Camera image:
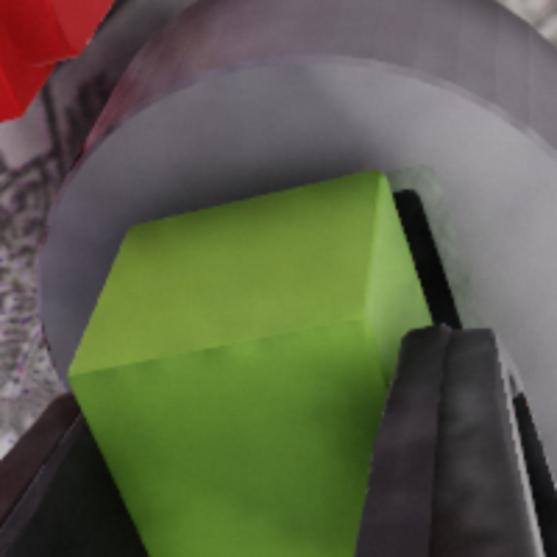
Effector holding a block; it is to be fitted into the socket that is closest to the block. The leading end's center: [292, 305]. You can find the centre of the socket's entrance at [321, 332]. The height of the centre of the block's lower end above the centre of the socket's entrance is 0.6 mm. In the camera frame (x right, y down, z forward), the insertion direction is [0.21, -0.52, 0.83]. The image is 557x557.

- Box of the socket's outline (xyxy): [149, 186, 491, 457]
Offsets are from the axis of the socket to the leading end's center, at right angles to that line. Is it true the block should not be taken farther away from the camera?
No
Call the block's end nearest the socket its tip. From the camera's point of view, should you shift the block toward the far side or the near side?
The far side
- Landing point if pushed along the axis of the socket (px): [293, 302]
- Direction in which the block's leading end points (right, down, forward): [0.19, -0.51, 0.84]
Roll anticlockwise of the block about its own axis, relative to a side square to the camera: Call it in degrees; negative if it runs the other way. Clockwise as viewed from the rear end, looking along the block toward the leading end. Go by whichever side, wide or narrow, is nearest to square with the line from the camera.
27
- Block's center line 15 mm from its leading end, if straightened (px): [269, 400]
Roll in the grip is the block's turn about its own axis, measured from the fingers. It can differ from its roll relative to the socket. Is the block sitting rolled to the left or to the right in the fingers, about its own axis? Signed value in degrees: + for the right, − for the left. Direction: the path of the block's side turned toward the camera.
-1
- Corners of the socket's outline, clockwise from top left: [149, 247], [416, 186], [491, 416], [240, 457]
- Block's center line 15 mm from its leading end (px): [272, 399]
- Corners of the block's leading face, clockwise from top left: [126, 222], [383, 162], [455, 387], [212, 430]
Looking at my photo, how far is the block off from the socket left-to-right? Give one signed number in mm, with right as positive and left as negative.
-3 mm
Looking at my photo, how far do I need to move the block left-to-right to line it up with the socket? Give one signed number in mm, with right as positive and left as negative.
+3 mm
